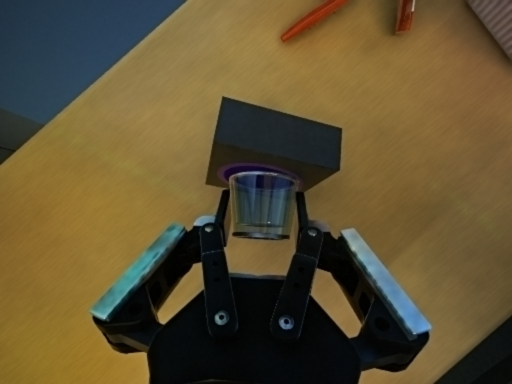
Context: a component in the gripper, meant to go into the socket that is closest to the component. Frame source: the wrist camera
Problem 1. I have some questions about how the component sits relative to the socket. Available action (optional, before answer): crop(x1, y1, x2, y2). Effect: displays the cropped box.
crop(170, 130, 330, 290)
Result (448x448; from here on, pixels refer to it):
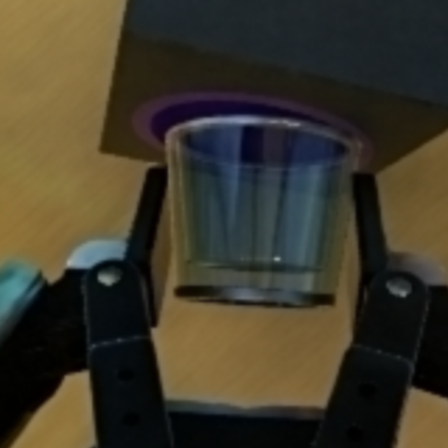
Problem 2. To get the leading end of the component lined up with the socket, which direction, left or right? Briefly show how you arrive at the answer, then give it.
Leading end at (263, 142), socket at (251, 142)
Gap along the axis ≈ 3.0 mm
Pushed straight in, it lands at (264, 131)
Its miss has a component of 11.5 px right
Scale that way ≈ 3.84 px/mm
Offset = 11.5 / 3.84 = 3.0 mm
Final answer: left
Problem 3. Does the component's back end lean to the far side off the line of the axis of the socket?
yes
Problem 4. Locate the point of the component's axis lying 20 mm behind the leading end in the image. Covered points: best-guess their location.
(259, 220)
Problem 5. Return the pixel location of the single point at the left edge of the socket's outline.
(149, 127)
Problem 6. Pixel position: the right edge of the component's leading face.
(360, 148)
